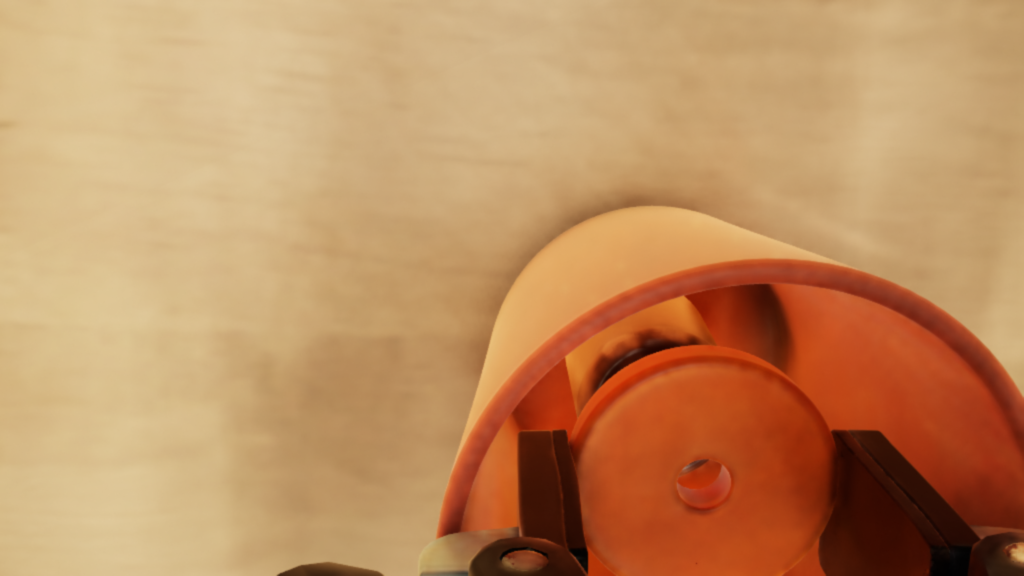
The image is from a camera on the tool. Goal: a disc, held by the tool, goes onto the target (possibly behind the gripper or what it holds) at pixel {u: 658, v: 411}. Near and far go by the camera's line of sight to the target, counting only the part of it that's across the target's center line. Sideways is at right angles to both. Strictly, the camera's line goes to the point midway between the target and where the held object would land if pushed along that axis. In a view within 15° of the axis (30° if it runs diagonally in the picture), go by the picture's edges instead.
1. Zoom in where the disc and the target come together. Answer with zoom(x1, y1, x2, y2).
zoom(490, 86, 980, 576)
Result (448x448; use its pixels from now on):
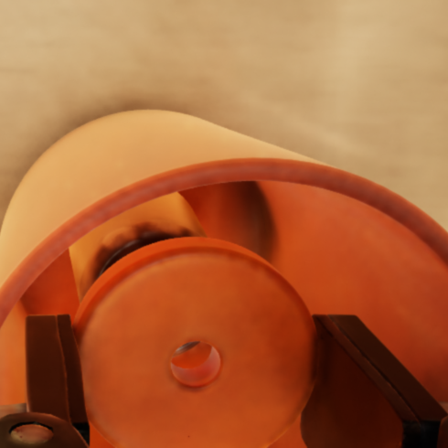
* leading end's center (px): (187, 345)
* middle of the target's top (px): (154, 297)
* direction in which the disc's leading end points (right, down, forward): [-0.04, -0.25, 0.97]

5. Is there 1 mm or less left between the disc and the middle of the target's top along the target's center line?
no
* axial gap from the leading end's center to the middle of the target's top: 0.0273 m
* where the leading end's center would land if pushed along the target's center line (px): (160, 282)

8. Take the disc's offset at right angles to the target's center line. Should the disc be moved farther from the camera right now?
Yes

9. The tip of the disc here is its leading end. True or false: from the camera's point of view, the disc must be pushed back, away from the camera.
True
